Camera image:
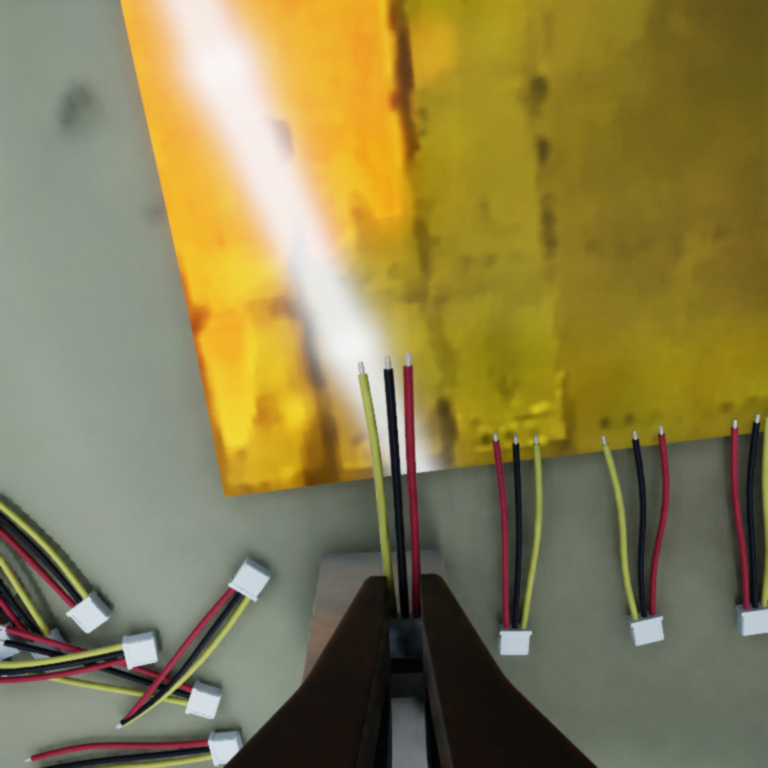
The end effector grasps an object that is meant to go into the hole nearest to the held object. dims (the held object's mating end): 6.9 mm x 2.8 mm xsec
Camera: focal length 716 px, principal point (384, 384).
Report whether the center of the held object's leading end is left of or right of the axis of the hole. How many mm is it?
0 mm
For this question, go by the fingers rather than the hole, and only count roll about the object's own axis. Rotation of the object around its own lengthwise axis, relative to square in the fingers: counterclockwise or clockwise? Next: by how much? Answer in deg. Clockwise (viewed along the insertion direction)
2° clockwise
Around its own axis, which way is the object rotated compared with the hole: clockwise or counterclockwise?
clockwise
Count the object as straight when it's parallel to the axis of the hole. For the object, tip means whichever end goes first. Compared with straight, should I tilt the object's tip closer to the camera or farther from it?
Farther from the camera.
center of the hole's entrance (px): (407, 663)
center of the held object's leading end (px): (406, 653)
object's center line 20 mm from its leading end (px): (402, 534)
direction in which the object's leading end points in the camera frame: [0.04, 0.98, 0.20]
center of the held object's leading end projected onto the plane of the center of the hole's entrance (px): (407, 671)
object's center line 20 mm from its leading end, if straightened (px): (402, 537)
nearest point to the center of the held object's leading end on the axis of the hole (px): (406, 646)
